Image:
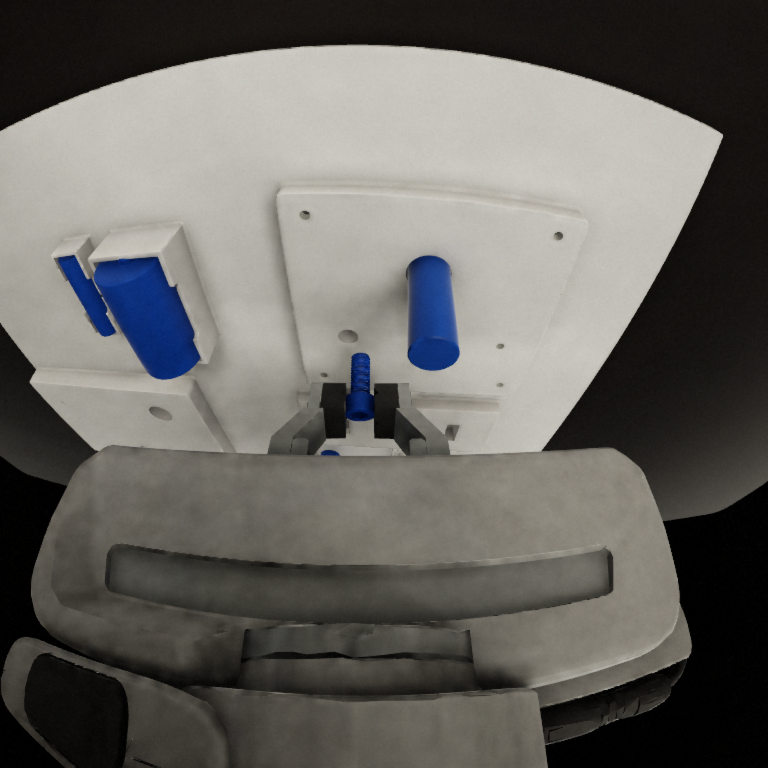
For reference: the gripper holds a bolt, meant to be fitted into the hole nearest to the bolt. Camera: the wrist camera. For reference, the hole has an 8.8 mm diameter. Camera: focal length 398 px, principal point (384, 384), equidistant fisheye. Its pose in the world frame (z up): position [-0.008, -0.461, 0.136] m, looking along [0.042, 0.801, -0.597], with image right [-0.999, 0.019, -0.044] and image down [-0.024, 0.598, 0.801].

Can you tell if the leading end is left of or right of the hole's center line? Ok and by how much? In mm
7 mm right

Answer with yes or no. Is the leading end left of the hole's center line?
No

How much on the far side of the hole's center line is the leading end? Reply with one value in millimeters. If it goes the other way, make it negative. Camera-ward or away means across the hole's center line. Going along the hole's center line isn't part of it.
4

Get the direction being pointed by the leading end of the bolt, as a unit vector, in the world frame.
[0.06, -0.15, -0.99]

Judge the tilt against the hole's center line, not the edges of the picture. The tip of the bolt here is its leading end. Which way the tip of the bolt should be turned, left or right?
It should be turned to the right.

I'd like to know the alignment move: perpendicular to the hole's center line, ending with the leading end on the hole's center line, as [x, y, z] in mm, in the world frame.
[6.1, -4.8, 0.0]

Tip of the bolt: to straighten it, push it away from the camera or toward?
Away

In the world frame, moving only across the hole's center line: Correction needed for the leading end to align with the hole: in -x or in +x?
+x
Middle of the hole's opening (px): (348, 337)
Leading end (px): (360, 357)
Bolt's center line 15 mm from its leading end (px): (360, 387)
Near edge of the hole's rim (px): (348, 330)
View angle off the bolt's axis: 58.1°
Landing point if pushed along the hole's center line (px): (362, 344)
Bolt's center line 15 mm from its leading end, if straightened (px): (357, 384)
